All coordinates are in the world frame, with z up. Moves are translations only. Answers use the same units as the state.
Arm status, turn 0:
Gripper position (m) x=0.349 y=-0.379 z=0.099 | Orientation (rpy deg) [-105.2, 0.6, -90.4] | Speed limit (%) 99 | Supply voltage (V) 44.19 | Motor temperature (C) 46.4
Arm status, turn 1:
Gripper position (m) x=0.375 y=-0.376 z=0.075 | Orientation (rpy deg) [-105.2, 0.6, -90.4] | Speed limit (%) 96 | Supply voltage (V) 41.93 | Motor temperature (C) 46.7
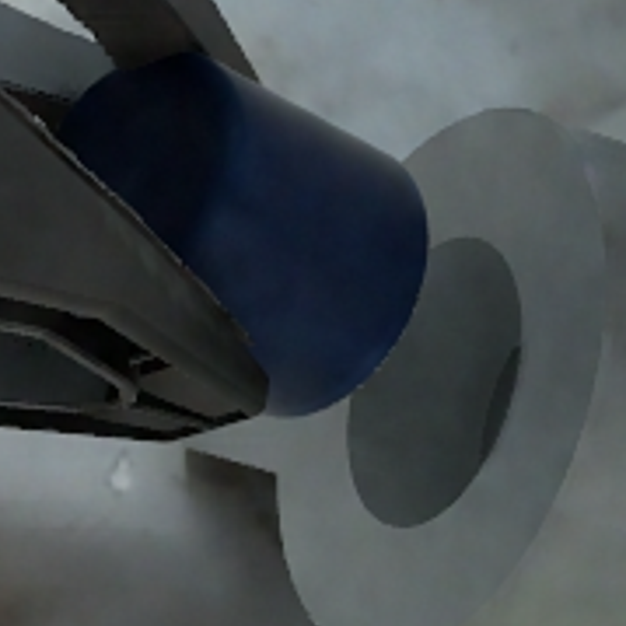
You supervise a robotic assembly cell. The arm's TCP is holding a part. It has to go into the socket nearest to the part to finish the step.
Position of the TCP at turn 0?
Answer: x=0.349 y=-0.379 z=0.099
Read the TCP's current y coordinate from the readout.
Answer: -0.376
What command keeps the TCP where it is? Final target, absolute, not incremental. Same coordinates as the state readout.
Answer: x=0.375 y=-0.376 z=0.075
